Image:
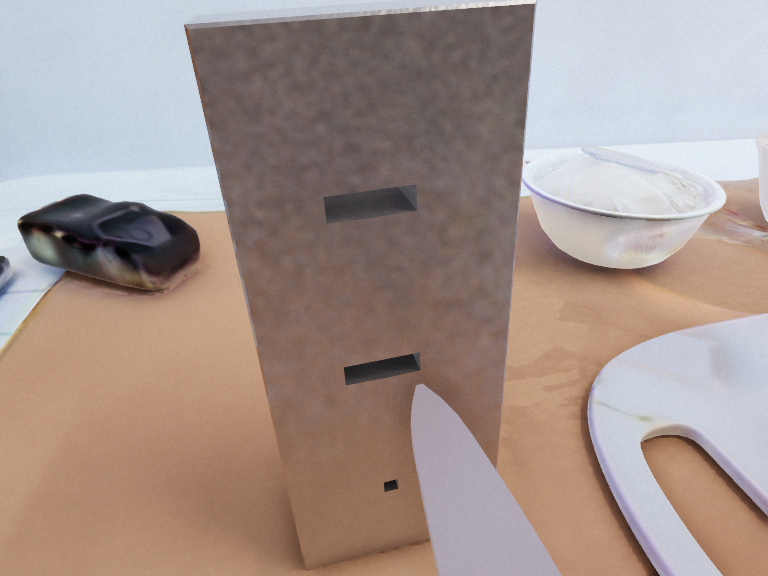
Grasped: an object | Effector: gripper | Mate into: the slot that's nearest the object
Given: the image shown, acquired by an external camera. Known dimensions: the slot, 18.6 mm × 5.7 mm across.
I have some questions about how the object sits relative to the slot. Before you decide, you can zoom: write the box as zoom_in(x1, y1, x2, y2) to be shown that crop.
zoom_in(190, 170, 560, 540)
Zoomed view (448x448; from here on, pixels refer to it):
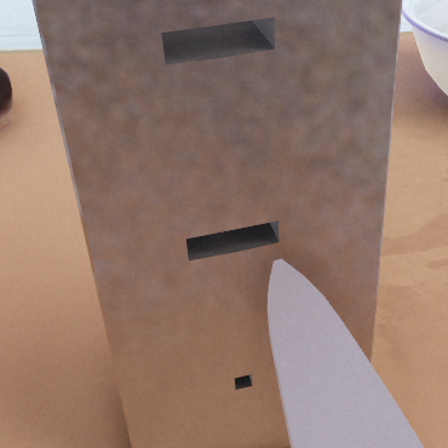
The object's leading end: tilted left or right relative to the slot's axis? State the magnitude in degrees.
Right, 1 deg
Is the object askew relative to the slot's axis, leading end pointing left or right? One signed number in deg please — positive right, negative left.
1
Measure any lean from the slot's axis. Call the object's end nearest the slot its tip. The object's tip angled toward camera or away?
toward
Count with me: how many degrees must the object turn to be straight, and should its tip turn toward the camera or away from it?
3 degrees, away from the camera.
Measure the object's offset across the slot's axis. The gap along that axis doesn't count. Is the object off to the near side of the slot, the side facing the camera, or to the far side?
near
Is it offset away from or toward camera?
Toward
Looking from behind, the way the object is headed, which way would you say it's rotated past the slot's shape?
Clockwise.
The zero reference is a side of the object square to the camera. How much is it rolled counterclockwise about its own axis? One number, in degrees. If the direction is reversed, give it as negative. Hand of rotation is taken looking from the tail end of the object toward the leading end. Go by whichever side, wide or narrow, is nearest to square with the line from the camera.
-28
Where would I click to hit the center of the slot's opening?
(233, 241)
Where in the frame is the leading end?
(277, 260)
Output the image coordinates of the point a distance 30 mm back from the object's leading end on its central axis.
(341, 410)
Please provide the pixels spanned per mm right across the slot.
5.1
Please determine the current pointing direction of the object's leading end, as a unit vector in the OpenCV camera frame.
[-0.24, -0.54, 0.81]
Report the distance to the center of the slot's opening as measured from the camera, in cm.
12.6 cm
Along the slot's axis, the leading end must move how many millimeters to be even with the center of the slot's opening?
13.6 mm
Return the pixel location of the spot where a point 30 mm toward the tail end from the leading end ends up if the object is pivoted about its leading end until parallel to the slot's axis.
(343, 402)
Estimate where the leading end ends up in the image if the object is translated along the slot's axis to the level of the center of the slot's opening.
(256, 215)
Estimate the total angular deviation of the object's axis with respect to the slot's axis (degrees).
3 deg
